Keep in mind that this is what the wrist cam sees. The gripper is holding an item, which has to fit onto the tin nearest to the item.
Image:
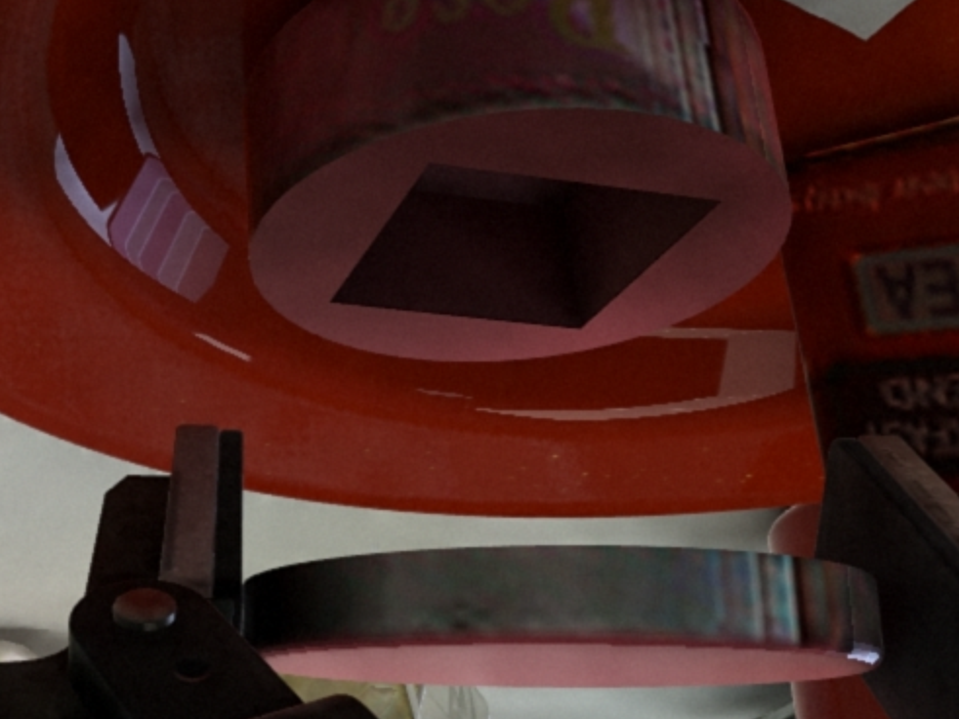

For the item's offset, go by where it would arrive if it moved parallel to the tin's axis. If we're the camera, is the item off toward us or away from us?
toward us
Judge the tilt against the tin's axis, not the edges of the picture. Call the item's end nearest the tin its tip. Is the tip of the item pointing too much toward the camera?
Yes
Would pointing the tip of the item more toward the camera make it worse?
Yes
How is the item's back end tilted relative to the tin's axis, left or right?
left
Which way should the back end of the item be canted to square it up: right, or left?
It should be canted right.
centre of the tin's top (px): (512, 255)
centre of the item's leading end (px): (545, 590)
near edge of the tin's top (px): (497, 111)
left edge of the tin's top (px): (252, 283)
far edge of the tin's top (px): (524, 359)
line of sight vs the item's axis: 83 degrees
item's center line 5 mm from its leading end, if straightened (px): (550, 636)
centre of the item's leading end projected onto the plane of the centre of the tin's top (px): (506, 241)
